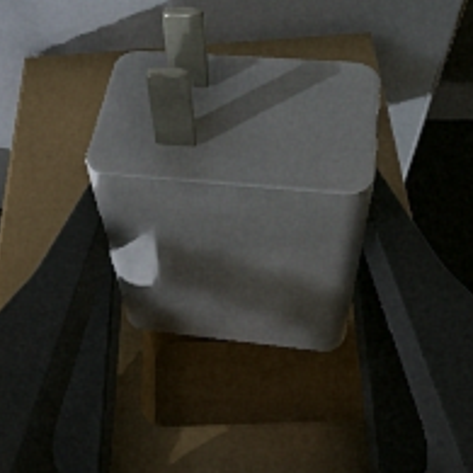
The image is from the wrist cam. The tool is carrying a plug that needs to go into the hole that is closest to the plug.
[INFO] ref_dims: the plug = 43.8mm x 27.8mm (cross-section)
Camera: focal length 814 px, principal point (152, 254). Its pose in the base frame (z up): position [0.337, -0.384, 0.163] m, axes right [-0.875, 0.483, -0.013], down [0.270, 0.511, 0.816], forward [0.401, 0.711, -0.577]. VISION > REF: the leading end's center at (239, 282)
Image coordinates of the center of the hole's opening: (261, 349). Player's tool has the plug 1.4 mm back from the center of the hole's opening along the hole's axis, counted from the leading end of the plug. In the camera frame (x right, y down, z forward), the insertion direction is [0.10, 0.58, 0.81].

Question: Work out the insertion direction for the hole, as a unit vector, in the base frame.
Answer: [0.39, 0.92, 0.00]

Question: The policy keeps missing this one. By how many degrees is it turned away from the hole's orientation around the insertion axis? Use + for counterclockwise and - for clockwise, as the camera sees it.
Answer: -11°

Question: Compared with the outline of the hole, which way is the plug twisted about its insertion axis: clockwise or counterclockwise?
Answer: It's twisted clockwise.

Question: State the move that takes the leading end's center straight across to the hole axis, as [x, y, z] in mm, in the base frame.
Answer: [-3.3, 1.4, 15.0]

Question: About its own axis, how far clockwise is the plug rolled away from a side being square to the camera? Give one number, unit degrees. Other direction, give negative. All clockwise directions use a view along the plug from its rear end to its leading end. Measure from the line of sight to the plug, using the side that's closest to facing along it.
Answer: 9

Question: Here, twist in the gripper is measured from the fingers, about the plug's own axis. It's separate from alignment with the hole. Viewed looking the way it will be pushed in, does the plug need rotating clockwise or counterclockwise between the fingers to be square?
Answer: counterclockwise

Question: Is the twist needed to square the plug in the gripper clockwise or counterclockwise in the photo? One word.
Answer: counterclockwise

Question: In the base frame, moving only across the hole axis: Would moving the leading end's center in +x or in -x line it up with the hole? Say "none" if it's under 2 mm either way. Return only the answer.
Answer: -x

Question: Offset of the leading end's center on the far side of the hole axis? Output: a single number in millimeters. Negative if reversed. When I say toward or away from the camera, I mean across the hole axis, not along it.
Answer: 15

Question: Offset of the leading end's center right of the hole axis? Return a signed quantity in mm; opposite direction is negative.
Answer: -4

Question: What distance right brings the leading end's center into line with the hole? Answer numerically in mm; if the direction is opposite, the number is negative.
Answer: 4

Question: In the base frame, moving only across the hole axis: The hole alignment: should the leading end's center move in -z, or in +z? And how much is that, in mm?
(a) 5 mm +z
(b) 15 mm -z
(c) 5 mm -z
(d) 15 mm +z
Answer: d
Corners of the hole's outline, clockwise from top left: (143, 288), (372, 277), (397, 419), (141, 427)
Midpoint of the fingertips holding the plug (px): (233, 185)
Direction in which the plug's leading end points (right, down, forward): [0.10, 0.56, 0.82]
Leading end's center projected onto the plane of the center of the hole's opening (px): (239, 286)
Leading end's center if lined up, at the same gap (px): (261, 346)
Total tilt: 1°
